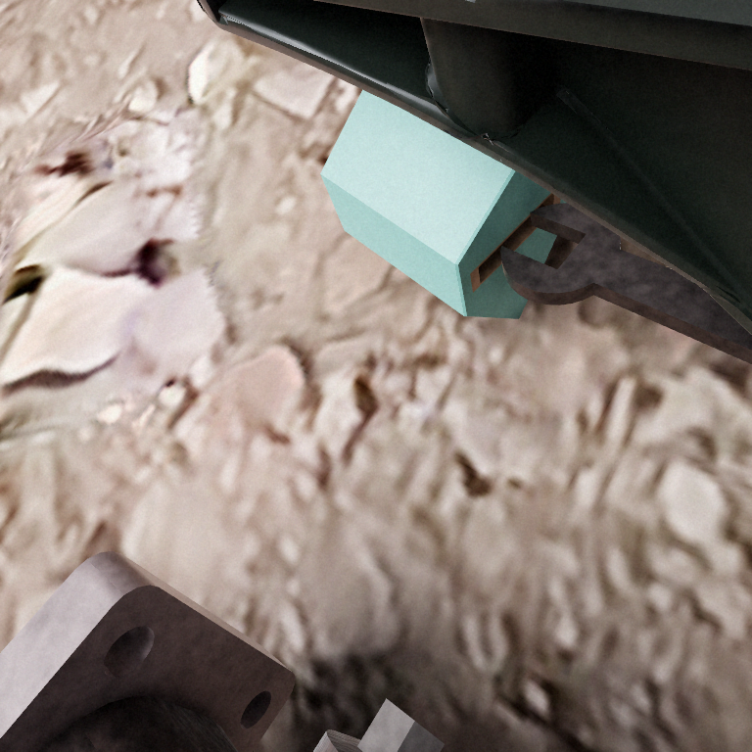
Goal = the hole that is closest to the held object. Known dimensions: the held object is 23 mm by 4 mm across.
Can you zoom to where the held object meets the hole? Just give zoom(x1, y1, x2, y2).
zoom(312, 40, 752, 480)
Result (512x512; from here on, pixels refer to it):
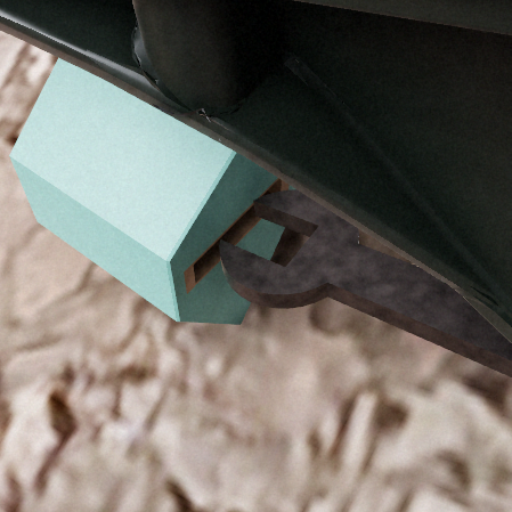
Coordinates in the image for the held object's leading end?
[238, 227]
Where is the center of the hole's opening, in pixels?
[238, 230]
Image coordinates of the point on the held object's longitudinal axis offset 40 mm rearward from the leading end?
[458, 317]
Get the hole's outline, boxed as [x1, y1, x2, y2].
[193, 176, 281, 283]
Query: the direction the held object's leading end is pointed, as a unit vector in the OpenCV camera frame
[-0.71, -0.47, 0.53]
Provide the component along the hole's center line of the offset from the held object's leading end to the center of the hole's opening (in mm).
2.8 mm
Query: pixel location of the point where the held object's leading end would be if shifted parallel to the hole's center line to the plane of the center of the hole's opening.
[226, 220]
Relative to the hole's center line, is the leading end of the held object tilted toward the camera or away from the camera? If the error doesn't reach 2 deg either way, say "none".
Away
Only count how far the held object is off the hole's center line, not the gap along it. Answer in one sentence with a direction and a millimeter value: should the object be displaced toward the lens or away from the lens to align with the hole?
It should be displaced 7.2 mm away from the lens.
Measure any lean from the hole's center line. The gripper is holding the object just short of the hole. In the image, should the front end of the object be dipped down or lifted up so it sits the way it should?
up
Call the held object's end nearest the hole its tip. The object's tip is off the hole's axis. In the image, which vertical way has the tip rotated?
Down
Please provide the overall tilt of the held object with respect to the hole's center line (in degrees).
8 deg
